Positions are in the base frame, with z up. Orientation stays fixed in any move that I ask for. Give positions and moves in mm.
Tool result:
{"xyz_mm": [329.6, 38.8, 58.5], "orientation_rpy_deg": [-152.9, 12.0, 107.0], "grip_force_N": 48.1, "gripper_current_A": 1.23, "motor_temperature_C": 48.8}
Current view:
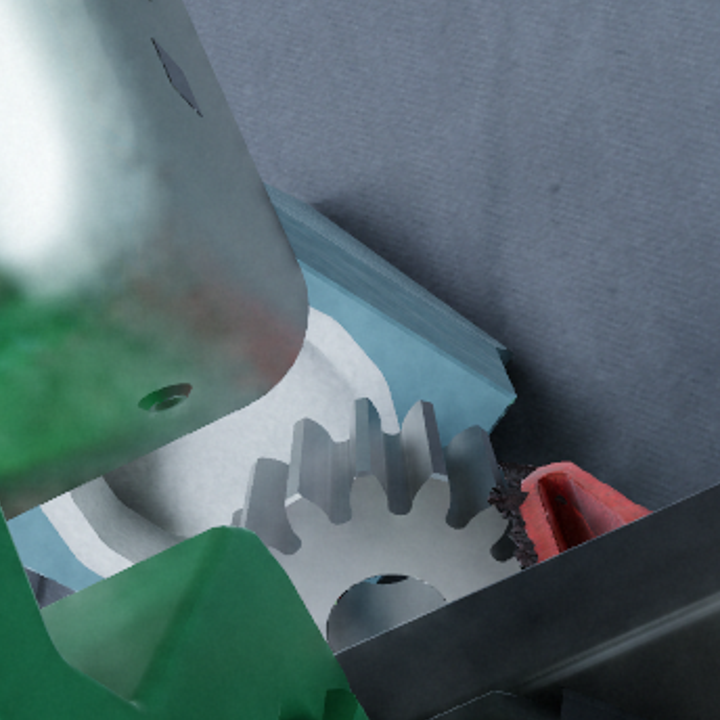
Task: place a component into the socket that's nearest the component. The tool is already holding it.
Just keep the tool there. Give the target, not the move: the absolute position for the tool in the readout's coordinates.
[329.6, 38.8, 58.5]
